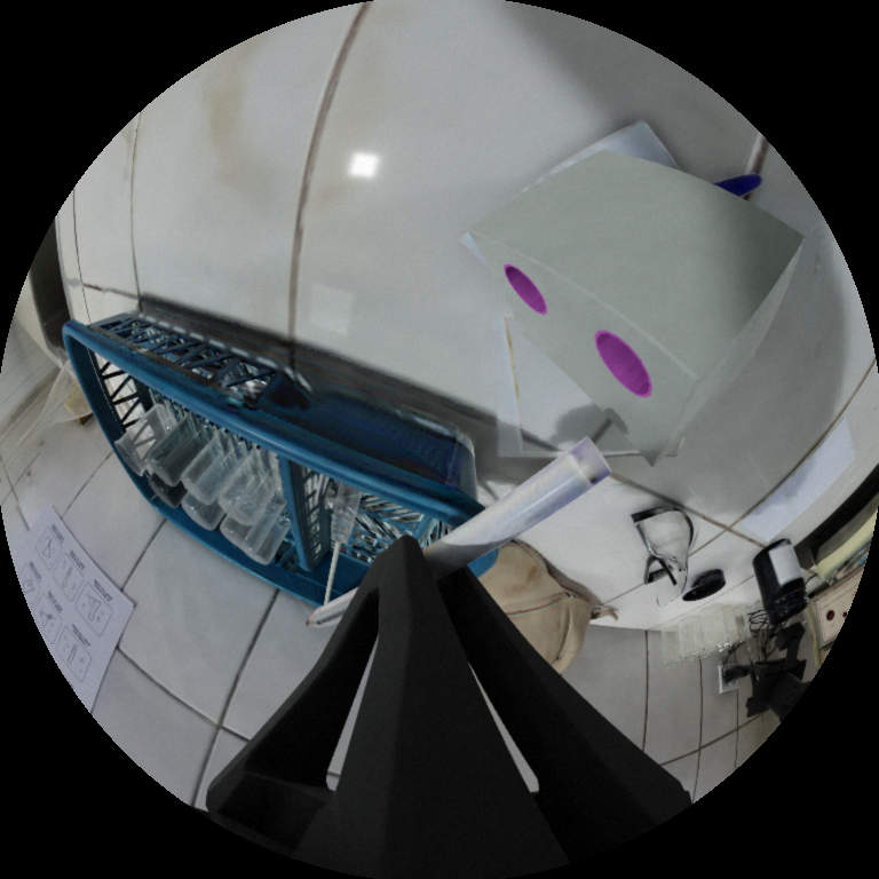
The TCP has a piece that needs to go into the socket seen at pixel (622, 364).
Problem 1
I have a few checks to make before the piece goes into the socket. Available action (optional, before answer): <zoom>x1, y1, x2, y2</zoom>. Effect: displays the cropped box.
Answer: <zoom>490, 290, 800, 600</zoom>
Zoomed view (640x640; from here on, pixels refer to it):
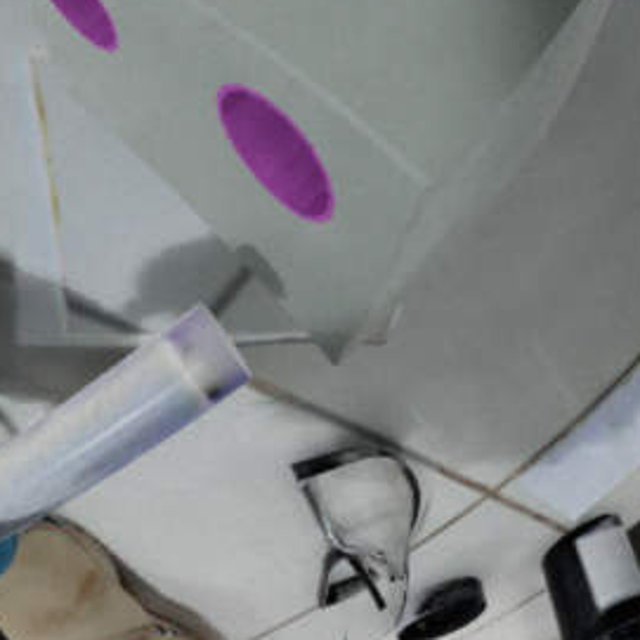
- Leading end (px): (226, 339)
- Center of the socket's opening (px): (273, 154)
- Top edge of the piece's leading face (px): (199, 302)
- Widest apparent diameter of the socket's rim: 156 px
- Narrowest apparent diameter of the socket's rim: 58 px
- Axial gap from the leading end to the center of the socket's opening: 12.0 mm
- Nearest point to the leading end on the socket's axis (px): (167, 246)
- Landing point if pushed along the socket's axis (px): (325, 251)
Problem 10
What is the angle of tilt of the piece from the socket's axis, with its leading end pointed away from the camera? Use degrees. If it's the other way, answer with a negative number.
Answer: -15
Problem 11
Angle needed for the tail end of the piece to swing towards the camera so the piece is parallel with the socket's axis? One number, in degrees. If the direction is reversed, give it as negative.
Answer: 15
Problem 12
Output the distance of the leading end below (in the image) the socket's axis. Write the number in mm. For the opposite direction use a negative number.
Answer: 8.9
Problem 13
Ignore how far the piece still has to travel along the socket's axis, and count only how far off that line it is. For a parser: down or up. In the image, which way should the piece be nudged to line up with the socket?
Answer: up
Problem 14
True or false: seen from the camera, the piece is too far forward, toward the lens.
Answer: False
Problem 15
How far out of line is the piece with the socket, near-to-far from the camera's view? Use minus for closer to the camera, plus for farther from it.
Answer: +4.8 mm
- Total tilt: 15°
